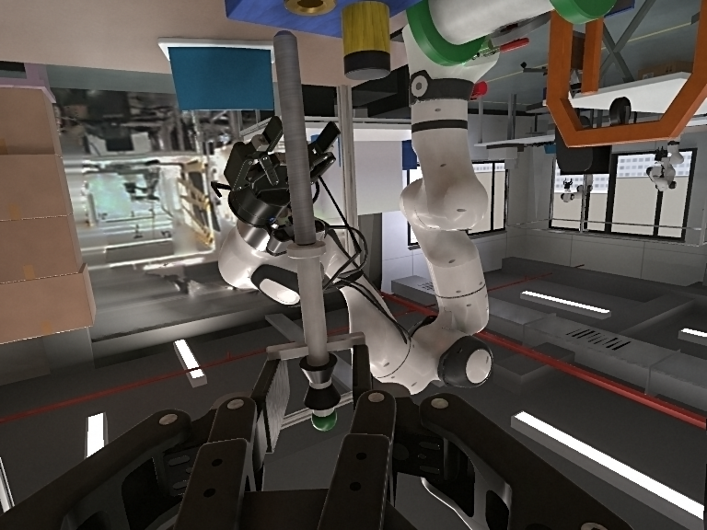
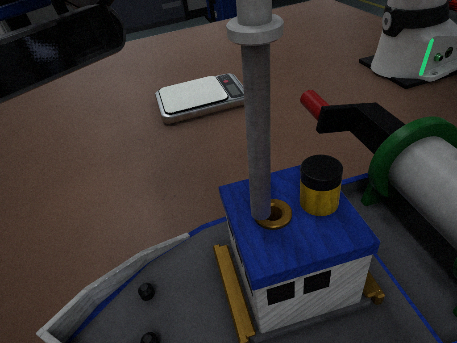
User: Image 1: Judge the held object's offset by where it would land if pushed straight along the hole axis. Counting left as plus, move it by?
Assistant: -9.3 mm
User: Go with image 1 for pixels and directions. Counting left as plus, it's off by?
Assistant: 9.3 mm
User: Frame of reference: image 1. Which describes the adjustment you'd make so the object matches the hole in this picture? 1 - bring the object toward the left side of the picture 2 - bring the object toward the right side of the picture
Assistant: 2
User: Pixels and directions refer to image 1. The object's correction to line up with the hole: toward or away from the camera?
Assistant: Toward
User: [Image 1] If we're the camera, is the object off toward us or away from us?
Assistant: away from us
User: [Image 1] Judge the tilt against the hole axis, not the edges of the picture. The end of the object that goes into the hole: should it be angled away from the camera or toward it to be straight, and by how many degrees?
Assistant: Away from the camera, 2°
